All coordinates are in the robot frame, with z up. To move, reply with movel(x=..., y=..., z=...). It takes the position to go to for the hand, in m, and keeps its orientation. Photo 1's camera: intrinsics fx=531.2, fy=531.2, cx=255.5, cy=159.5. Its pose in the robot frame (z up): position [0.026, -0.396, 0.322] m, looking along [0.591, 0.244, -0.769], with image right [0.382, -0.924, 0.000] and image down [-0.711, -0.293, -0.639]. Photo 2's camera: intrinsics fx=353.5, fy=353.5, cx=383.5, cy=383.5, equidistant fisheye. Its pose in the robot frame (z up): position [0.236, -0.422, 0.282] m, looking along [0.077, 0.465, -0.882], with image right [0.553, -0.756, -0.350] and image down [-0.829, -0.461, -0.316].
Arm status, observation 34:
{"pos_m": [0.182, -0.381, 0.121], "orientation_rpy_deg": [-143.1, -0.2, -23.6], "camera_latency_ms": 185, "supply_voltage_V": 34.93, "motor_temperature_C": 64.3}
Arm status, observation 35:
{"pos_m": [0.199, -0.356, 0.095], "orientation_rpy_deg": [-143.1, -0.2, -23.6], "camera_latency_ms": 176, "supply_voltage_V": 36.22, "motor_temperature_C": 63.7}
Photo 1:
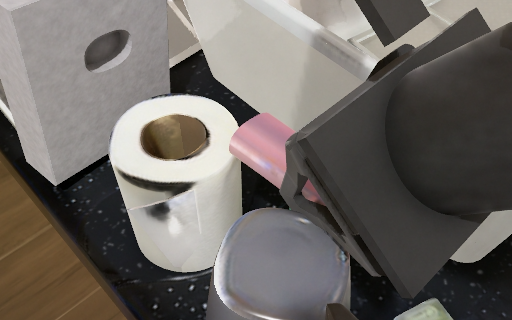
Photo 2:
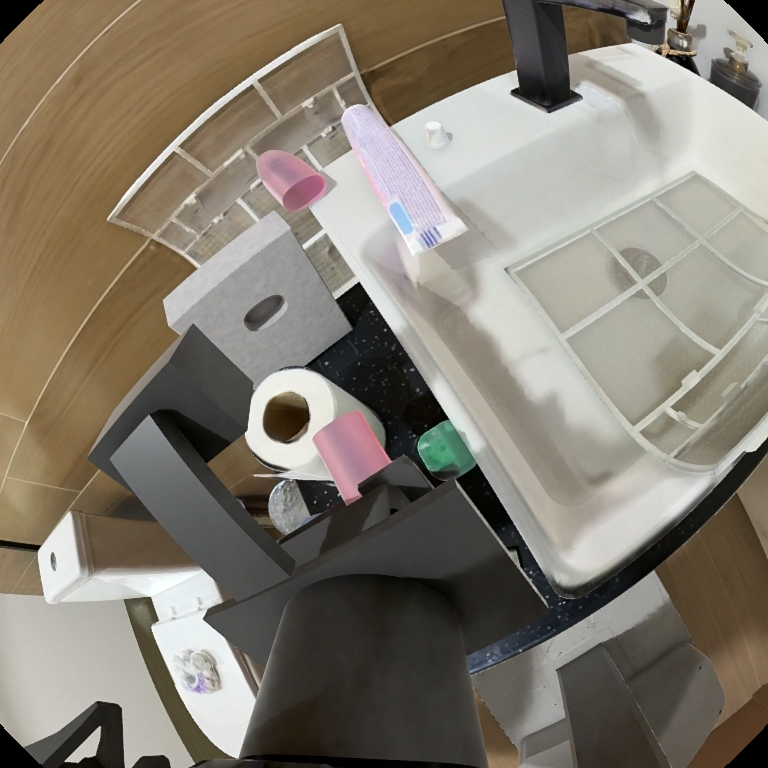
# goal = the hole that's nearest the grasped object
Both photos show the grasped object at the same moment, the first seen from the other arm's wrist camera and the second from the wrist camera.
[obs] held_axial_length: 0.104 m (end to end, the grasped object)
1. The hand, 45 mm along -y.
movel(x=0.199, y=-0.401, z=0.095)
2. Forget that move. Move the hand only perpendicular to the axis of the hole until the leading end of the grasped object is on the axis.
movel(x=0.198, y=-0.356, z=0.090)
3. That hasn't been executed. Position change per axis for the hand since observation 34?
[0.017, 0.025, -0.026]
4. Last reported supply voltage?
36.22 V
